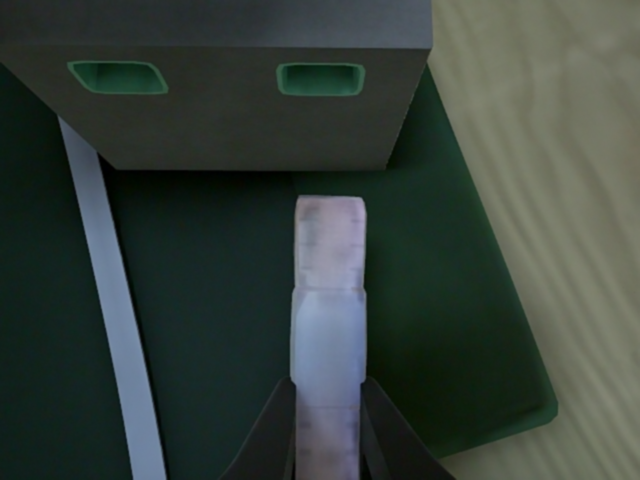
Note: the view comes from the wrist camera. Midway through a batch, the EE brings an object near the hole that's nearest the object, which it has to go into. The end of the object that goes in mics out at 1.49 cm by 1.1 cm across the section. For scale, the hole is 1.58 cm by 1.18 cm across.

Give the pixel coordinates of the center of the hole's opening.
(320,80)
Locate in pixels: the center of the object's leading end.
(329,197)
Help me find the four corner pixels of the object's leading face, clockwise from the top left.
(297,192), (366,194), (359,203), (295,201)
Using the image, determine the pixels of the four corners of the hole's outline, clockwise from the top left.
(280,64), (361,65), (356,94), (283,93)
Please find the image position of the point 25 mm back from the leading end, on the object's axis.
(328,316)
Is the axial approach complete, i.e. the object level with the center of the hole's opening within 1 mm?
No
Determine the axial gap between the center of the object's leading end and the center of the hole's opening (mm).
22.2 mm
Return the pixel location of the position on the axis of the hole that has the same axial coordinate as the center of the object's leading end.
(320,184)
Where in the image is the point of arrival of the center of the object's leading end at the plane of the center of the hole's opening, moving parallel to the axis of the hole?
(329,101)
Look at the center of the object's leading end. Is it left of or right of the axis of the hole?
Right
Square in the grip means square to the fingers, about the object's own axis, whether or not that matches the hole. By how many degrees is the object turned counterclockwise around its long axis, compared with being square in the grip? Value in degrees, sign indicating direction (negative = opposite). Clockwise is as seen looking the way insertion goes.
-4
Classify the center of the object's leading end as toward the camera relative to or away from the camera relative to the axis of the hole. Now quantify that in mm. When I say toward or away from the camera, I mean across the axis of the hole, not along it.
Away, 9.5 mm
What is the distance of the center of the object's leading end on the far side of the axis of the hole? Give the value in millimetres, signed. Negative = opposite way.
9.5
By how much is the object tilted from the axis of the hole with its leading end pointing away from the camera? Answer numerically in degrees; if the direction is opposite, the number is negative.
-4
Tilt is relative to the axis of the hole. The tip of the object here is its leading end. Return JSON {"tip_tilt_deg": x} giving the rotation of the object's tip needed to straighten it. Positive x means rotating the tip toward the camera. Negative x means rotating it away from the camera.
{"tip_tilt_deg": -4}
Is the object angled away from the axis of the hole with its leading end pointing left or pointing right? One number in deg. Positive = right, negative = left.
1
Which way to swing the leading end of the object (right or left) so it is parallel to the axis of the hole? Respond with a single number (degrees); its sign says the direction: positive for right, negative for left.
-1
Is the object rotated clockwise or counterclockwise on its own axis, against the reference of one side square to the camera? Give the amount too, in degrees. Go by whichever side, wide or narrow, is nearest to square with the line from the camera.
Clockwise, 6°
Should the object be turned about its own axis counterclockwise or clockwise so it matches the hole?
Counterclockwise
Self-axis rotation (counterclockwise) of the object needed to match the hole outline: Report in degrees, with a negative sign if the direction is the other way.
4
